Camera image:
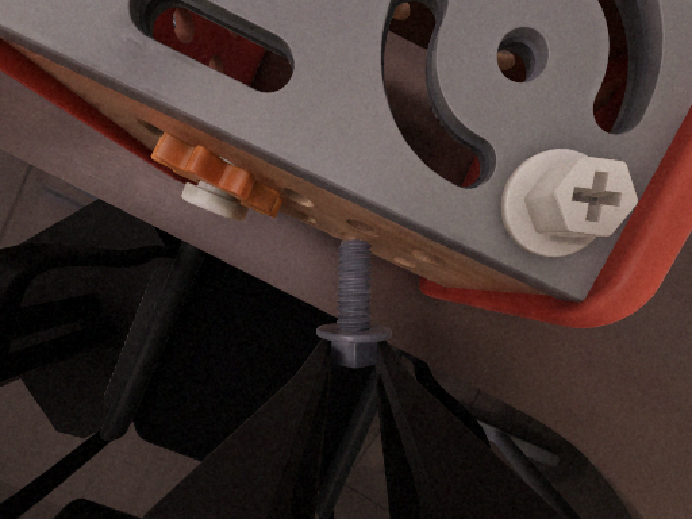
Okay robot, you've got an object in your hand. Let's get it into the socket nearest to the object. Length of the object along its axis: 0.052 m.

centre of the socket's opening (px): (363, 228)
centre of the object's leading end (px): (356, 242)
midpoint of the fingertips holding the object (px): (353, 346)
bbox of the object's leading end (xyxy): [340, 239, 371, 245]
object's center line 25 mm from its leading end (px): (355, 297)
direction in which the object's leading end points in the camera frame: [0.02, -0.99, 0.13]
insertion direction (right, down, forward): [0.41, -0.91, 0.11]
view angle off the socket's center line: 75.1°
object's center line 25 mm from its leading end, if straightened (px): (333, 292)
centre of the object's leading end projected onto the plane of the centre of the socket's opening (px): (363, 226)
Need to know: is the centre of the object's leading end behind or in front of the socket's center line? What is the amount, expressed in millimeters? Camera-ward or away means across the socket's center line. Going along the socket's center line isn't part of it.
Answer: Unclear from this view: somewhere between 10.0 mm in front and 1.0 mm behind. A closer look or another angle would help.
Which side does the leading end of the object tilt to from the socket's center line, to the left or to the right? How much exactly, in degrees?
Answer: 22.9° left
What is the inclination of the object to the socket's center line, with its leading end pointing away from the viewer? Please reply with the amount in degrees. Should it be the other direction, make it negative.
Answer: 1.7
